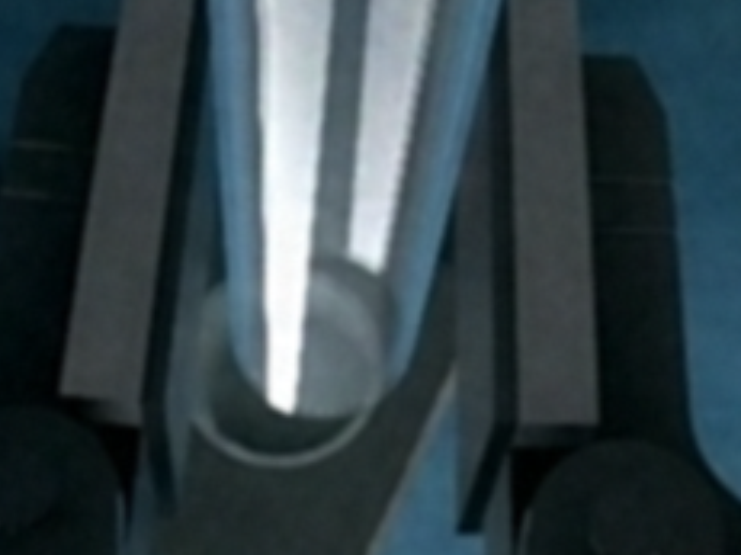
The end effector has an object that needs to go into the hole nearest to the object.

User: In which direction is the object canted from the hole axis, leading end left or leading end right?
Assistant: Left
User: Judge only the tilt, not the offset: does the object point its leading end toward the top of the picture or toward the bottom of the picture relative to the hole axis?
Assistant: Down
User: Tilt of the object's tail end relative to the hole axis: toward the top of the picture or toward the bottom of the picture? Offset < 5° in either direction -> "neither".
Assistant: Up
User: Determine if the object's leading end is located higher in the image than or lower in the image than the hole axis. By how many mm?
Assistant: 2.2 mm higher
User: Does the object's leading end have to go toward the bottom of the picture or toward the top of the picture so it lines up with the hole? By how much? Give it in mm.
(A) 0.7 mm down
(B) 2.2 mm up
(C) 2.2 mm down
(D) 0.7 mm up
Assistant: C
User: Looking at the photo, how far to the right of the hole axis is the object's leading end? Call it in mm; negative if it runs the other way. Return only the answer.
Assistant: 5.2
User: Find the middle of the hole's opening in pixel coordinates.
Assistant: (279, 364)
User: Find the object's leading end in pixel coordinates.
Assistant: (322, 332)
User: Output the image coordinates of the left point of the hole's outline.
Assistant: (187, 365)
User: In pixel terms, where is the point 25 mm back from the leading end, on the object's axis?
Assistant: (330, 253)
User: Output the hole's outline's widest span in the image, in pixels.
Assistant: 186
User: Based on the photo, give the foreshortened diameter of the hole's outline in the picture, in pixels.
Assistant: 181
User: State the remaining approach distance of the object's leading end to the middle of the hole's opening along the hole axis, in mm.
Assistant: Can't tell exactly when looking along the axis: roughly 0 to 14 mm. A look from the side would help.
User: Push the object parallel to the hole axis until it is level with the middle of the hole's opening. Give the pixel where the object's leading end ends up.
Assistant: (326, 345)
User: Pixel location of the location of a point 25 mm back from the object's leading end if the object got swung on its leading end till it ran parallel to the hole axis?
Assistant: (311, 283)
